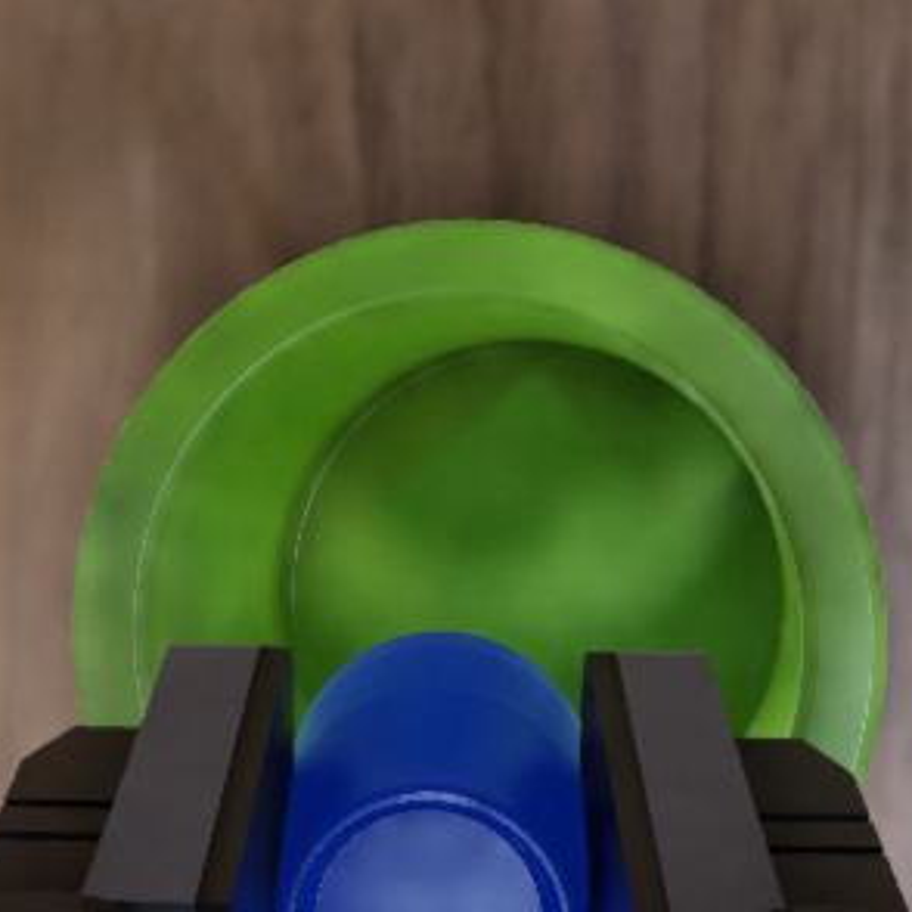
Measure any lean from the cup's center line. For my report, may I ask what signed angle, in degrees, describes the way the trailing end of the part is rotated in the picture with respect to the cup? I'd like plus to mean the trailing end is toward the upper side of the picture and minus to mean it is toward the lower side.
-8.4°
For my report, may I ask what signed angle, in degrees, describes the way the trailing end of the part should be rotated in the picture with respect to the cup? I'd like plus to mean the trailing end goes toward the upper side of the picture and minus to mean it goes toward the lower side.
+8.4°
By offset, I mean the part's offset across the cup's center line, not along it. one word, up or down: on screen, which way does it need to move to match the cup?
up
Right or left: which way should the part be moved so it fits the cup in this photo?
right
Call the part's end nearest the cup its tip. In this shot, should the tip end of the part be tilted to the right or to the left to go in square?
It should be tilted to the right.
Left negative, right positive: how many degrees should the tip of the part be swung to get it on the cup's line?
7.2°
